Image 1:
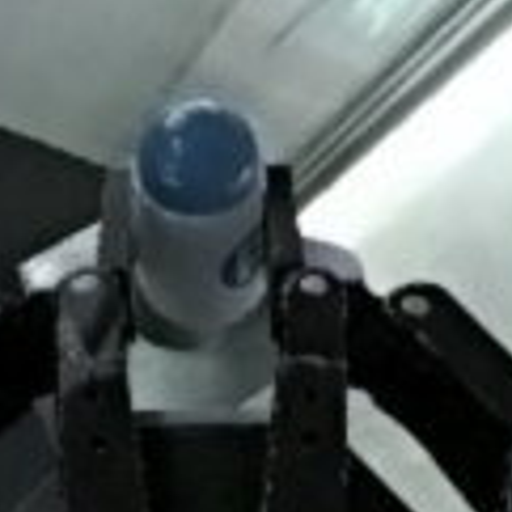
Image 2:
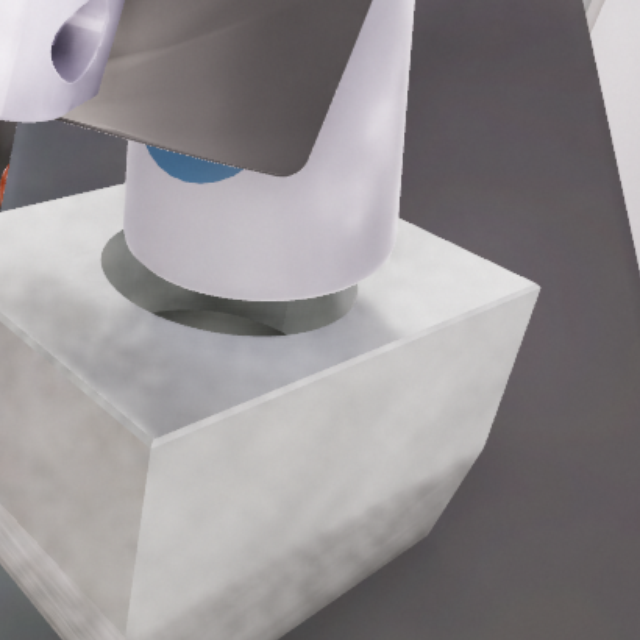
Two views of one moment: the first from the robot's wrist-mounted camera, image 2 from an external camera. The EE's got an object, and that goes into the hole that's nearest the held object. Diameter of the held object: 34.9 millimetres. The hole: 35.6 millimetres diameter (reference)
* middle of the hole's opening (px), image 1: [186, 294]
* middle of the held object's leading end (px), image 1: [204, 273]
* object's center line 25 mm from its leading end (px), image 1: [201, 219]
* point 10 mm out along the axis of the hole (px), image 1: [185, 271]
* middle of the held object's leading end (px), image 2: [255, 245]
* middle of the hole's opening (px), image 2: [228, 268]
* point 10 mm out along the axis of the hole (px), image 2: [239, 202]
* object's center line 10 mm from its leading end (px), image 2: [260, 174]
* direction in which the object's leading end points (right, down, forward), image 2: [0.04, 0.86, 0.51]
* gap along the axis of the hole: 6.3 mm
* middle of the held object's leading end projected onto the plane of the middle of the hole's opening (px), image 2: [248, 286]
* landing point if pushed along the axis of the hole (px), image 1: [204, 287]
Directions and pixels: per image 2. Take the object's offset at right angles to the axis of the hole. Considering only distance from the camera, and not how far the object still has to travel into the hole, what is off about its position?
It is too close to the camera
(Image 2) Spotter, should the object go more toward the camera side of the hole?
No
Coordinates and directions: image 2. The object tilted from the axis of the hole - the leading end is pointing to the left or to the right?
right
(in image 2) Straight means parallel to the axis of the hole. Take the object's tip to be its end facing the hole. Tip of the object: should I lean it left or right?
Left.
